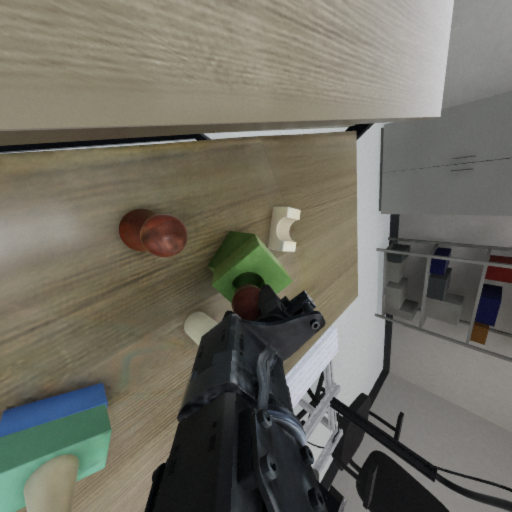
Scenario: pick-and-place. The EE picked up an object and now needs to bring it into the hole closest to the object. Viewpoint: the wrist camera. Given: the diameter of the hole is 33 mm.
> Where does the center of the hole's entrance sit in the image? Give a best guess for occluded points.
[248, 287]
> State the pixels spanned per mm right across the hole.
1.0
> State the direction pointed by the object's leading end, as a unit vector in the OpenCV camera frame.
[-0.25, -0.53, 0.81]
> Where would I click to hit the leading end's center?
[246, 294]
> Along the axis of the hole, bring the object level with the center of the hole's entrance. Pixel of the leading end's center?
[246, 290]
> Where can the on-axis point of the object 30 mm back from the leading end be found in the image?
[254, 318]
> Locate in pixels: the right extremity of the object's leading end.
[259, 291]
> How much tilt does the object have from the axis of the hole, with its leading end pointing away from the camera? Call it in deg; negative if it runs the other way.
-14
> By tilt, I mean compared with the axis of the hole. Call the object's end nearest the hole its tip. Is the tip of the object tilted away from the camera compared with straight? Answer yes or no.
no
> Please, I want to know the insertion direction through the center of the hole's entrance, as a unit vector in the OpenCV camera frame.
[-0.11, -0.34, 0.93]
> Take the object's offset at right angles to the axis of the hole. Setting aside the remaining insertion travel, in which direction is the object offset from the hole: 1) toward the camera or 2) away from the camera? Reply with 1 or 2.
2
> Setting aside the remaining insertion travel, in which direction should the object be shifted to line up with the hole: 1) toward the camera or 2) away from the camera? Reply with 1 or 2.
1
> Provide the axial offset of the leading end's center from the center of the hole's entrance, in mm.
7.3 mm
